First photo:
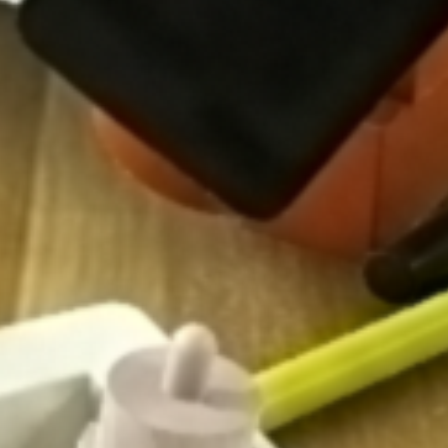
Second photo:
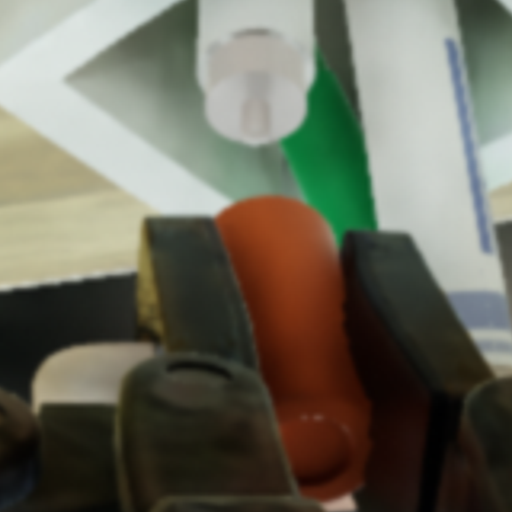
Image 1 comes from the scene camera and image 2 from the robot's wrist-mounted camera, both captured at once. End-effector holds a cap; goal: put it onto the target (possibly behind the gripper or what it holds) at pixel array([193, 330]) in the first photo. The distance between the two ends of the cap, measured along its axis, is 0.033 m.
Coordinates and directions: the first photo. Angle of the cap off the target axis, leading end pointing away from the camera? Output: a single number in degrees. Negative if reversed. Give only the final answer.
9
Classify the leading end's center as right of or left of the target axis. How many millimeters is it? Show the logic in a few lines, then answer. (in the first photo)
Leading end at (197, 145), target at (193, 330)
Gap along the axis ≈ 15.8 mm
Pushed straight on, it lands at (189, 331)
Its miss has a component of 3.9 px left
Scale that way ≈ 13.33 px/mm
Offset = 3.9 / 13.33 = 0.3 mm
So: left, 0.3 mm
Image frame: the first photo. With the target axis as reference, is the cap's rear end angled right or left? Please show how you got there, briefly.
Leading end at (197, 145)
10 mm back along its center line: (251, 37)
If it were straight, that would be at (202, 17)
The difference has a component of 49.2 px right
At about 14.41 px/mm, that's 49.2 / 14.41 = 3.4 mm
Its rear end leans asin(3.4 / 10) = 20° that way, so its leading end points left
So: right
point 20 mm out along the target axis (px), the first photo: (203, 91)
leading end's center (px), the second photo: (264, 253)
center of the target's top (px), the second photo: (256, 140)
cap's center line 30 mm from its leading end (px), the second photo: (303, 432)
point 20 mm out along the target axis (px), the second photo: (263, 284)
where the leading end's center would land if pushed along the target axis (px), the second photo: (258, 142)
